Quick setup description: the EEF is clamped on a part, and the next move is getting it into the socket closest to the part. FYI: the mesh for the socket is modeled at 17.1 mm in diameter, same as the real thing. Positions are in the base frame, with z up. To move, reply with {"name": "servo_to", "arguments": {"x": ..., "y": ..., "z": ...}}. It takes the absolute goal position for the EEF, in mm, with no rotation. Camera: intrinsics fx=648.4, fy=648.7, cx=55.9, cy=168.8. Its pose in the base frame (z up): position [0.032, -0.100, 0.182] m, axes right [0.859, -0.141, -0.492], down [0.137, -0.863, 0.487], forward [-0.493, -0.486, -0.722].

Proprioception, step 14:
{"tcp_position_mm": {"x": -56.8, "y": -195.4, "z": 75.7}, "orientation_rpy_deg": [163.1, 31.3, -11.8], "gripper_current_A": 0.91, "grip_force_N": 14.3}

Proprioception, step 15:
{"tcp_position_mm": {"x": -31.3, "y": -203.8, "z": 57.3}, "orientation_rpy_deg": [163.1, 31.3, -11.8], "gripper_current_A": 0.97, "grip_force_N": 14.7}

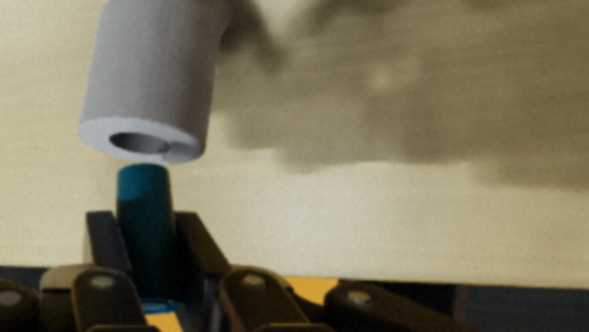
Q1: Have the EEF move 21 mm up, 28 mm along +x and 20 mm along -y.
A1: {"name": "servo_to", "arguments": {"x": -3.3, "y": -223.8, "z": 78.3}}
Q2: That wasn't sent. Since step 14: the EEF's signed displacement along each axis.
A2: {"x": 25.5, "y": -8.4, "z": -18.4}
